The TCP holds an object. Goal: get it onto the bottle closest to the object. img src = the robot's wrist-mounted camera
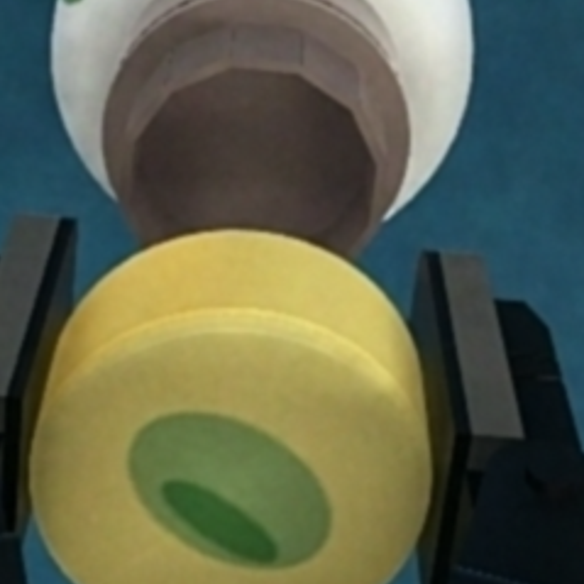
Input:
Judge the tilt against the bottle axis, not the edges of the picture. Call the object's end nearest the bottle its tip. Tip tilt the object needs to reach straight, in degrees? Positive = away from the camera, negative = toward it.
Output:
+4°
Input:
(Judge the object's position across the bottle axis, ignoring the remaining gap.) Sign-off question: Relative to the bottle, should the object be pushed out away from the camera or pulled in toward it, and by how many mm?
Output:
In toward the camera, 9.3 mm
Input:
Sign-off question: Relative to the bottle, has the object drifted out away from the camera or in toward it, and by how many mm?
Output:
Out away from the camera, 9.3 mm
